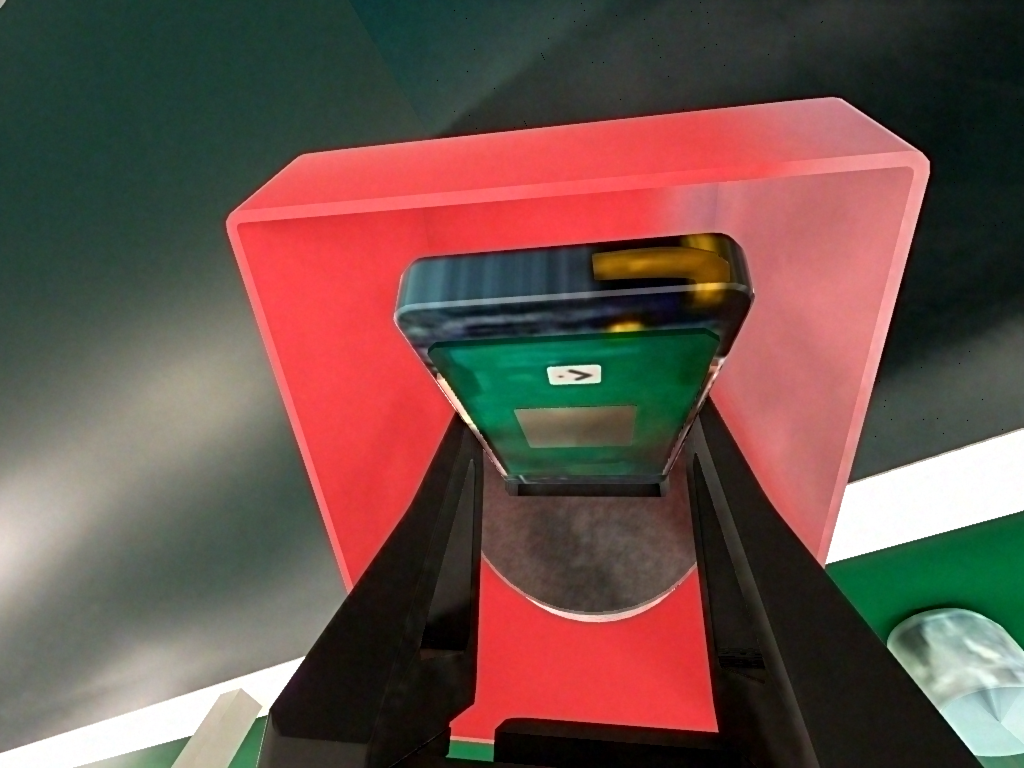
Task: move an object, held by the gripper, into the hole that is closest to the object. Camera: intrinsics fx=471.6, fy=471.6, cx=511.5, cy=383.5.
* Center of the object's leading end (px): (583, 469)
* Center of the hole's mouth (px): (584, 473)
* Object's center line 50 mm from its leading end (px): (577, 417)
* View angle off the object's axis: 16 deg
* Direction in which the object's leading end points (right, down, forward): [0.16, 0.43, 0.89]
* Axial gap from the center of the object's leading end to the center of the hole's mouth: 6.0 mm
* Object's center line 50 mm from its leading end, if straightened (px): (575, 407)
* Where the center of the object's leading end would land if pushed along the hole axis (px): (584, 474)

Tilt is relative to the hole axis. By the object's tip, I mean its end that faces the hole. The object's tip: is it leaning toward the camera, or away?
away

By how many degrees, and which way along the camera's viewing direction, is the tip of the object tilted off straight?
4° away from the camera

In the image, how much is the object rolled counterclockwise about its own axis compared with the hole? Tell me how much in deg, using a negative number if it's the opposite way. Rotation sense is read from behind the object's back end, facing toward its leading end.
0
